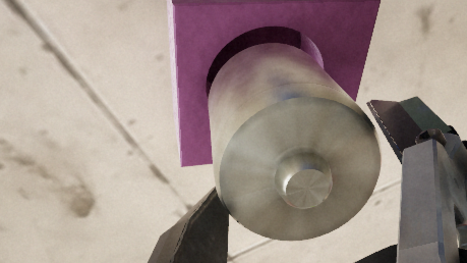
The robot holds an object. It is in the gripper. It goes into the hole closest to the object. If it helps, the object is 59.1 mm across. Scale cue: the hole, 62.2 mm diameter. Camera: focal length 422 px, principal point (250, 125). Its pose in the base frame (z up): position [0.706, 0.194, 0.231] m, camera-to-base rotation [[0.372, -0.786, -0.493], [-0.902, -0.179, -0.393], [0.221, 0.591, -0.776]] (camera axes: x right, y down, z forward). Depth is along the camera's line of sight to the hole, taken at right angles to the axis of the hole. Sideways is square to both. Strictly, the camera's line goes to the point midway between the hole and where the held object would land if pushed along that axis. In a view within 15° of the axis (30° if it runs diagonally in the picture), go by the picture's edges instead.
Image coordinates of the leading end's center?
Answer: (269, 103)

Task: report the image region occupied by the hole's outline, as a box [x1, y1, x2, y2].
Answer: [205, 26, 323, 131]

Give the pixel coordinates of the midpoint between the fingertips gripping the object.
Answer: (293, 150)

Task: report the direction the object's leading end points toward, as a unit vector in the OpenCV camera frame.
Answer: [-0.11, -0.40, 0.91]

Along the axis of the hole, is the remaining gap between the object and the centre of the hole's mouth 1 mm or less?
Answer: No

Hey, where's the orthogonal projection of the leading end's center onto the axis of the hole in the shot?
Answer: (275, 102)

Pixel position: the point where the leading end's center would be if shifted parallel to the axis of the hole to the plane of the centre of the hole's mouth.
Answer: (261, 84)

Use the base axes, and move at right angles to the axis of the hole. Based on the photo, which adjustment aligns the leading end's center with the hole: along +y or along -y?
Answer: -y

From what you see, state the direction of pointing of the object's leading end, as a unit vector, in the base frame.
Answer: [-0.18, -0.19, -0.97]

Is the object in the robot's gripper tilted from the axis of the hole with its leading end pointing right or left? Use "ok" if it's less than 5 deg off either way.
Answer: ok

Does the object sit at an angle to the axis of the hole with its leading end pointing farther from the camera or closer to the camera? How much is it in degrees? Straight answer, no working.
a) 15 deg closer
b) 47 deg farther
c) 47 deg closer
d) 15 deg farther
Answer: d

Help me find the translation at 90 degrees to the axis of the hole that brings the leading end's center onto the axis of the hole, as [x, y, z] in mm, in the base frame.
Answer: [1.6, -2.3, 0.0]

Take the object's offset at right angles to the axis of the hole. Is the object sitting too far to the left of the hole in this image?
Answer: Yes

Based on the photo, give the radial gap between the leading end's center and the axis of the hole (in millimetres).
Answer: 2.8 mm

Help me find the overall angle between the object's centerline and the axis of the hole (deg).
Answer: 15 deg
